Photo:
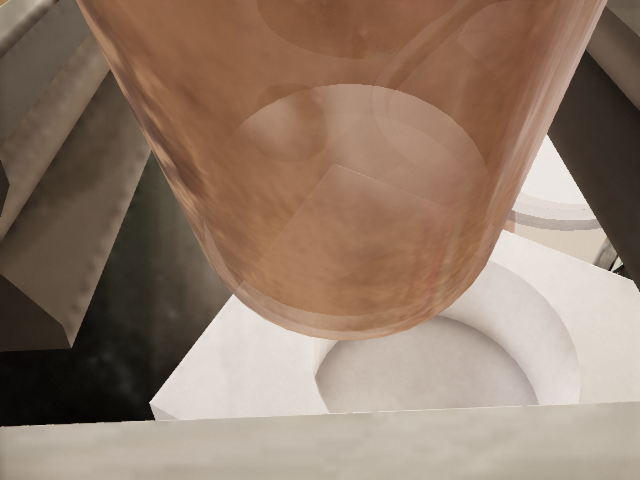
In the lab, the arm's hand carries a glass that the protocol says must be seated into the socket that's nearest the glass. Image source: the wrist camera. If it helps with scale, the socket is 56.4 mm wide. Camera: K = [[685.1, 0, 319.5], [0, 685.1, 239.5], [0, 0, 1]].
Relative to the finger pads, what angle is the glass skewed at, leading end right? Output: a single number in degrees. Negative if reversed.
0

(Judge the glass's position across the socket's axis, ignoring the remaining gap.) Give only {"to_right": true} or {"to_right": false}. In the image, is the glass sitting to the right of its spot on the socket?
{"to_right": false}

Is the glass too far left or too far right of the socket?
left

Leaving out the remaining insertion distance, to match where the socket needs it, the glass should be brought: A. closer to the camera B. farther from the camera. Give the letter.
A

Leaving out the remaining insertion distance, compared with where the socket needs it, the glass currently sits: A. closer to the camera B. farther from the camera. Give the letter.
B

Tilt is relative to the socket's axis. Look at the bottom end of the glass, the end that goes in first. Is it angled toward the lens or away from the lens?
away

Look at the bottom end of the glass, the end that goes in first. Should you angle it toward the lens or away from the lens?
toward

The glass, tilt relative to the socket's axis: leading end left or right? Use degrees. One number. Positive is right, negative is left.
2

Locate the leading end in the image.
(347, 211)

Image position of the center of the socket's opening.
(444, 351)

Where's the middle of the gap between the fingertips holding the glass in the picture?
(339, 22)

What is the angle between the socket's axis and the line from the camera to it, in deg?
33

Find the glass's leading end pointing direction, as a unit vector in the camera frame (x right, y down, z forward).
[0.05, 0.54, 0.84]

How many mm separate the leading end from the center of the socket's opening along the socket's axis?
36.4 mm

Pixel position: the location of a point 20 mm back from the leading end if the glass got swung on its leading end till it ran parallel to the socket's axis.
(354, 123)

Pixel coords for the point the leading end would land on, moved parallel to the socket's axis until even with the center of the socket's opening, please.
(338, 323)
